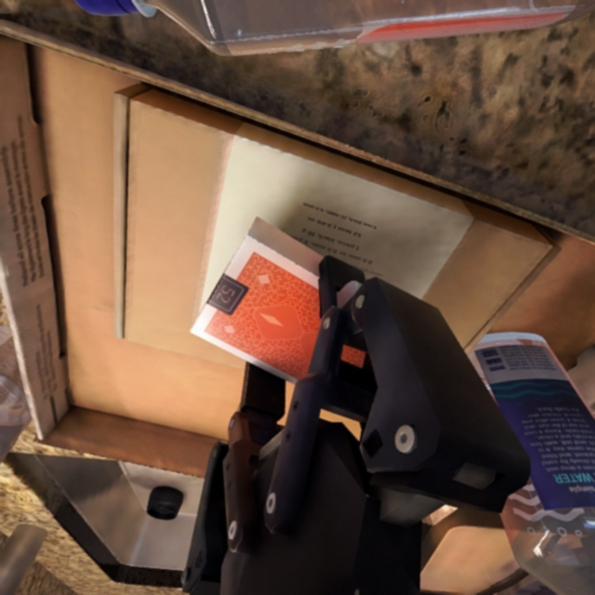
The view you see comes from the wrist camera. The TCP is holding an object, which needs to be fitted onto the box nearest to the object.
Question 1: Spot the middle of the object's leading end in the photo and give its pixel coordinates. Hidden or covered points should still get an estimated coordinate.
(305, 311)

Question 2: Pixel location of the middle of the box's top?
(306, 300)

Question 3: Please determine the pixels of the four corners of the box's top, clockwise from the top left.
(112, 89), (565, 249), (413, 415), (112, 338)

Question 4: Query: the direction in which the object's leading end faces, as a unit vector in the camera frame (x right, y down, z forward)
[0.12, -0.59, 0.80]

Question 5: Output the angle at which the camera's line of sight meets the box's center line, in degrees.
38

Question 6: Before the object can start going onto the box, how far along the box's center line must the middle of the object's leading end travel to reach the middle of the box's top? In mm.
31.2 mm

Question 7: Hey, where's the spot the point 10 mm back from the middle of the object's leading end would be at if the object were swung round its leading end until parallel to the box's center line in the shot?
(304, 324)

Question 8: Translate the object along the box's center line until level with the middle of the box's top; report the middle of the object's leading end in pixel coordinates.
(307, 277)

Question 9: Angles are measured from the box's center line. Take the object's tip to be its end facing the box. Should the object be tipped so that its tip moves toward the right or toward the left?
Its tip should move toward the left.

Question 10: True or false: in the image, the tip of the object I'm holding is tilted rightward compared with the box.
True

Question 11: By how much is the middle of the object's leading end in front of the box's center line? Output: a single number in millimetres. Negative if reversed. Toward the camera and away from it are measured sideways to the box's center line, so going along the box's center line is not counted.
17.1

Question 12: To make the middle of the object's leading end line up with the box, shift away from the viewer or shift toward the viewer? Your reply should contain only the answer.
Away

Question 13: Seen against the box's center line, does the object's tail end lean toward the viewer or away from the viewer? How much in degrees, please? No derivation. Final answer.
1° toward

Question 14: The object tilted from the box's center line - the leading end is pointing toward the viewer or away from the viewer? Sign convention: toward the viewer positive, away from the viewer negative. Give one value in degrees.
-1

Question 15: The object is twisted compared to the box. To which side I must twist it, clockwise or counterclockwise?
Counterclockwise

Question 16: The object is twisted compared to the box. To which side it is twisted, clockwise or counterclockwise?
Clockwise

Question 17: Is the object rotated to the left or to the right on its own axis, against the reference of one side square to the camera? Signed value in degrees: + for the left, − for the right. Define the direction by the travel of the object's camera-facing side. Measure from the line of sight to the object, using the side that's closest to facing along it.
-25

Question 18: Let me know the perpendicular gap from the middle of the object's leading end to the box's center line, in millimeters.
17.1
